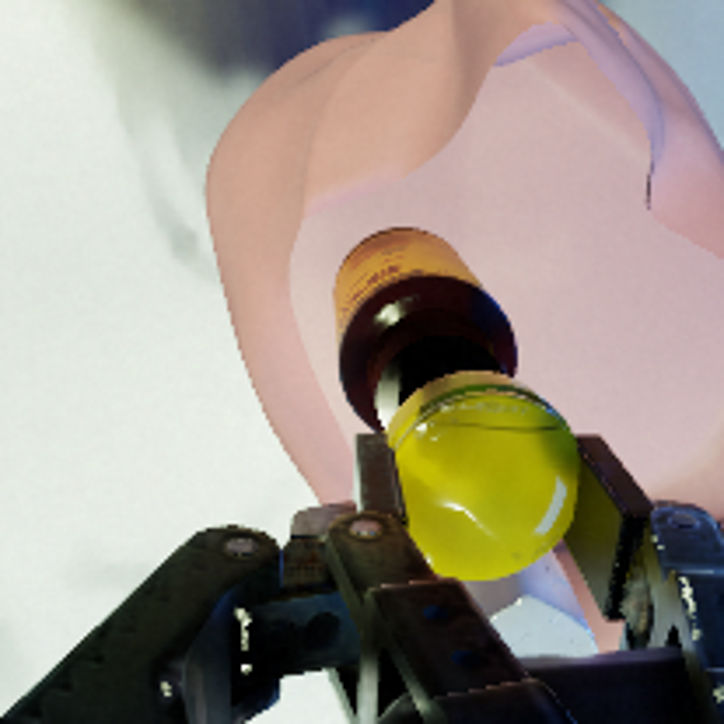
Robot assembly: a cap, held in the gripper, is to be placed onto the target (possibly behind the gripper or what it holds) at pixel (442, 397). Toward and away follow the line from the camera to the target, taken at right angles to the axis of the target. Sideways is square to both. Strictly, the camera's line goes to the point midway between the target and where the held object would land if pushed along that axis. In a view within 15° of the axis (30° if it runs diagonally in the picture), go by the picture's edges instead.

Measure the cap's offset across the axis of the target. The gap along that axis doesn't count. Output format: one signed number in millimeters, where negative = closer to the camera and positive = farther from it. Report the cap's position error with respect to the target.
3.0
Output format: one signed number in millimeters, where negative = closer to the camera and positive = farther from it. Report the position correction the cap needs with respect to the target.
-3.0
